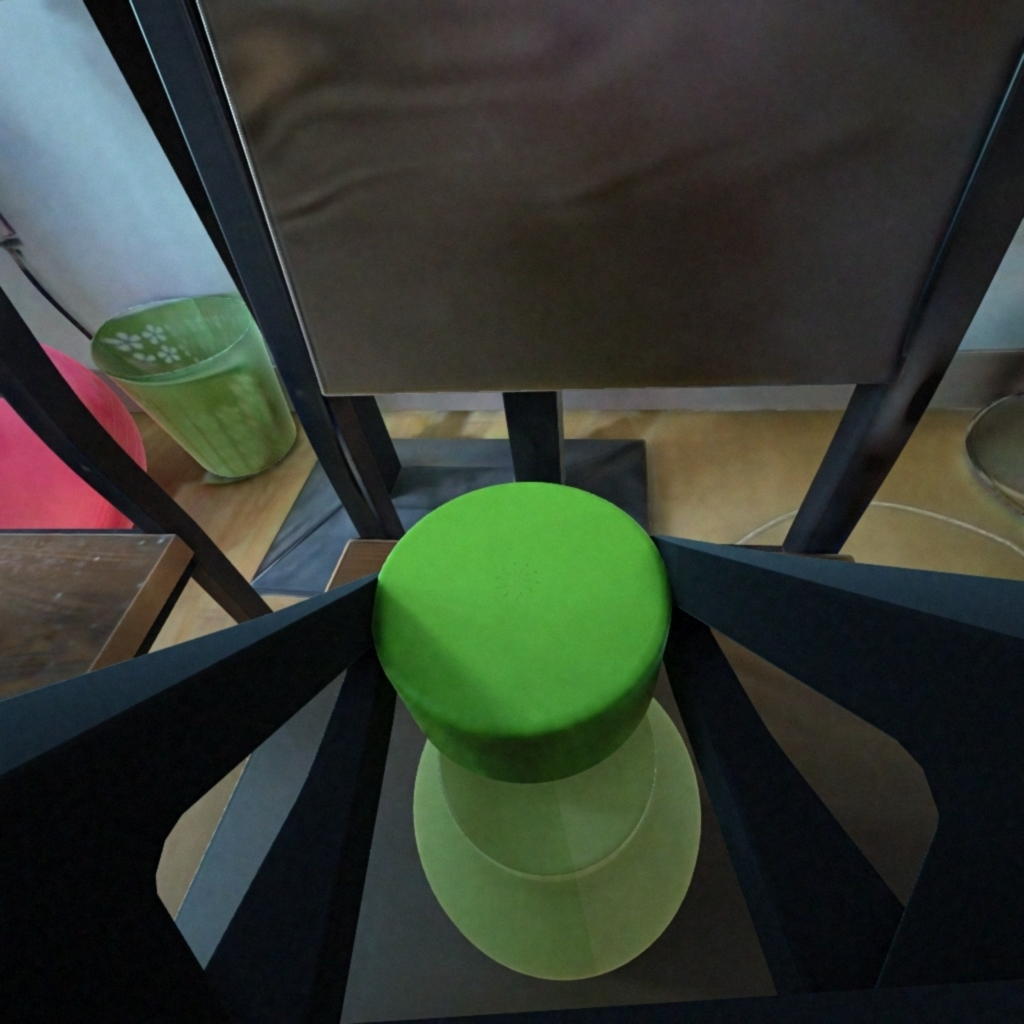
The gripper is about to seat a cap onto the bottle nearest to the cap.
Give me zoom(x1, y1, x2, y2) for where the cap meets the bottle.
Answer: zoom(240, 434, 830, 1024)
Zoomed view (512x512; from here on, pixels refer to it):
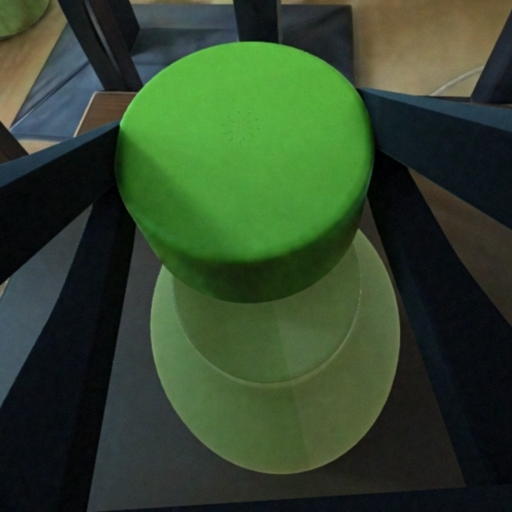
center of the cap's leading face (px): (249, 185)
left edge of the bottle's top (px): (169, 286)
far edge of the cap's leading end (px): (233, 102)
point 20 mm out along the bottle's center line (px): (256, 233)
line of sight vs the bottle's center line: 16°
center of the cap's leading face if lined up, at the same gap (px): (260, 250)

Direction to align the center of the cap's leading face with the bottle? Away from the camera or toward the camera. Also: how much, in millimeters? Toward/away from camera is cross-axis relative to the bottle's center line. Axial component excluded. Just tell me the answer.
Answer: 14.2 mm toward

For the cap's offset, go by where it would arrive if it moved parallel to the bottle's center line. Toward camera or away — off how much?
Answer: 14.2 mm away from the camera.

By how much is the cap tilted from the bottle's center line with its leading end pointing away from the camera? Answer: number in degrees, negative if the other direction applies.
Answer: -3

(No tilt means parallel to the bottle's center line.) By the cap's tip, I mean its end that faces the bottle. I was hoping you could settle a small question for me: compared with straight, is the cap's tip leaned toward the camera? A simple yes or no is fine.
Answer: Yes
